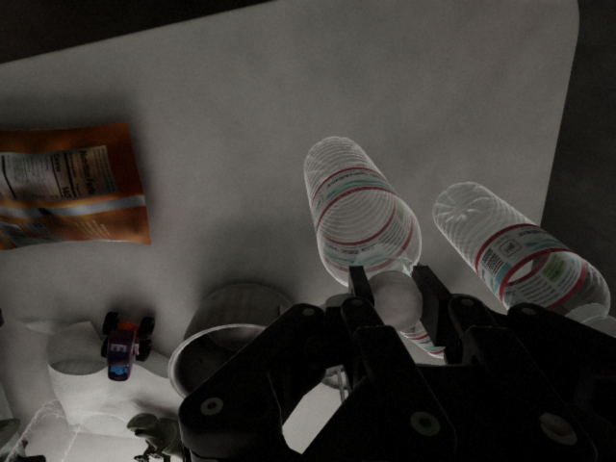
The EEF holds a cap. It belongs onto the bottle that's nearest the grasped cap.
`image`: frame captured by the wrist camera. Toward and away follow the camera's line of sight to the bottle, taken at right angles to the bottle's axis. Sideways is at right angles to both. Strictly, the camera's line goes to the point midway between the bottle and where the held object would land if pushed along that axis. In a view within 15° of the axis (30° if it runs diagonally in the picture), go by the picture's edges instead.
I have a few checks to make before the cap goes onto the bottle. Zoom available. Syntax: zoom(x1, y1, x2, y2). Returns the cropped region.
zoom(320, 230, 440, 350)
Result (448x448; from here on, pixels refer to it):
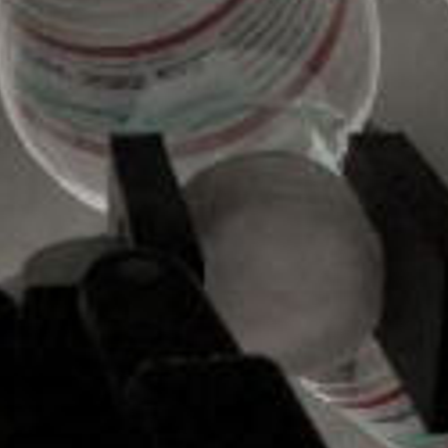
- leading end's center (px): (261, 246)
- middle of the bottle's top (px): (244, 180)
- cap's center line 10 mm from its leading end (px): (278, 286)
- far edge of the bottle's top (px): (275, 247)
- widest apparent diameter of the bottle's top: 206 px
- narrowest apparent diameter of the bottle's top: 153 px
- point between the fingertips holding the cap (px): (249, 195)
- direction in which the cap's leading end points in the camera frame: [0.04, -0.30, 0.95]
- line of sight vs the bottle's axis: 43 degrees
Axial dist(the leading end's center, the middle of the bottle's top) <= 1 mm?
no
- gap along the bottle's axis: 13 mm
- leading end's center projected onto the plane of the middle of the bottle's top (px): (234, 185)
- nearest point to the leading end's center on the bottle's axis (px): (272, 241)
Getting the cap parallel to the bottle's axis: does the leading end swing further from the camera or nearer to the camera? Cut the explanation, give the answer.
nearer
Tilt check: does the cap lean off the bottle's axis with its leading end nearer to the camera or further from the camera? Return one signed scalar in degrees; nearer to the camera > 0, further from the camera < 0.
-15
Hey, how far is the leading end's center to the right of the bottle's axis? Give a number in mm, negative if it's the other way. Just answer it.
-2
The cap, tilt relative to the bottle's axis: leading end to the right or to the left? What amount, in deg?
right, 1 degree
